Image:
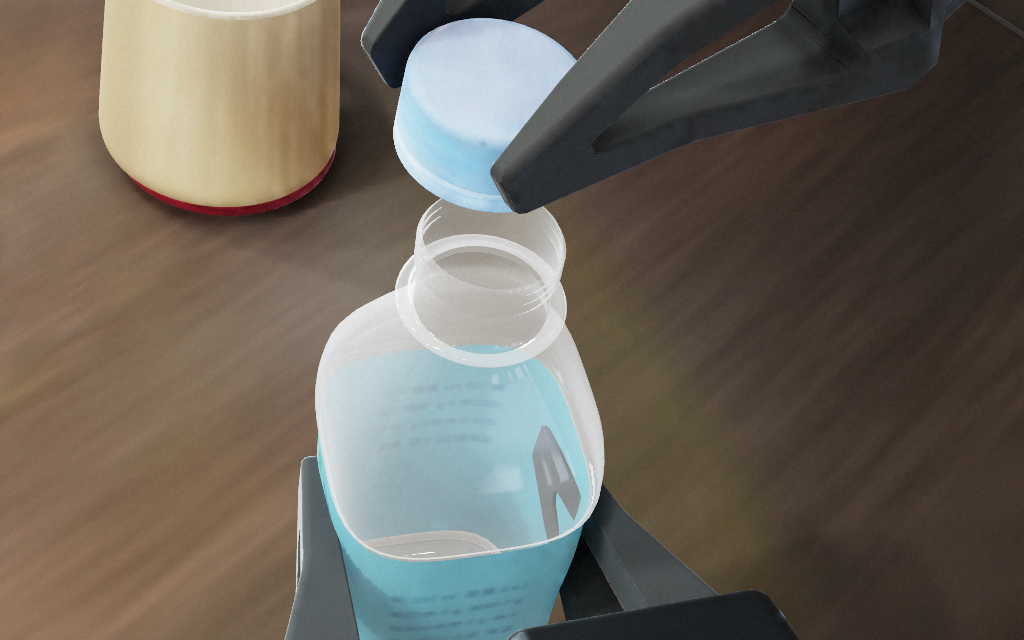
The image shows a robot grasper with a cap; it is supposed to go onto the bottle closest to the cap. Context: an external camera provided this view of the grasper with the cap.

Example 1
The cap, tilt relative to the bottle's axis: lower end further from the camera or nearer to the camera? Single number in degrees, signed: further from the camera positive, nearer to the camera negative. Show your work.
Lower end at [483, 146]
10 mm back along its center line: [494, 103]
If it were straight, that would be at [491, 100]
The difference has a component of 1.4 px nearer to the camera
At about 3.99 px/mm, that's 1.4 / 3.99 = 0.4 mm
Its top leans asin(0.4 / 10) = 2° that way, so its lower end points further from the camera
Answer: 2
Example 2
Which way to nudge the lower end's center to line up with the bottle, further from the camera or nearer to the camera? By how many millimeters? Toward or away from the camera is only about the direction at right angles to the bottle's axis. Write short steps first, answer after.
Lower end at [483, 146], bottle at [493, 237]
Gap along the axis ≈ 20.2 mm
Pushed straight on, it lands at [468, 229]
Its miss has a component of 3.0 px further from the camera
Scale that way ≈ 3.99 px/mm
Offset = 3.0 / 3.99 = 0.8 mm
Answer: nearer, 0.8 mm
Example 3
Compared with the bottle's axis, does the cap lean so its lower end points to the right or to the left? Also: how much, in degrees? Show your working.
Lower end at [483, 146]
10 mm back along its center line: [494, 103]
If it were straight, that would be at [491, 100]
The difference has a component of 3.7 px to the right
At about 6.15 px/mm, that's 3.7 / 6.15 = 0.6 mm
Its top leans asin(0.6 / 10) = 3° that way, so its lower end points to the left
Answer: left, 3°
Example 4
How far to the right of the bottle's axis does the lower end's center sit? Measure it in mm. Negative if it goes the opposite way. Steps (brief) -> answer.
Lower end at [483, 146], bottle at [493, 237]
Gap along the axis ≈ 20.2 mm
Pushed straight on, it lands at [468, 229]
Its miss has a component of 25.8 px to the left
Scale that way ≈ 5.62 px/mm
Offset = 25.8 / 5.62 = 4.6 mm
Answer: -4.6
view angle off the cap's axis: 46°
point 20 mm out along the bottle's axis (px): [509, 155]
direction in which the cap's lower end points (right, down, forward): [-0.20, 0.61, 0.77]
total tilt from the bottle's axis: 4°
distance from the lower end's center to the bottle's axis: 4.7 mm
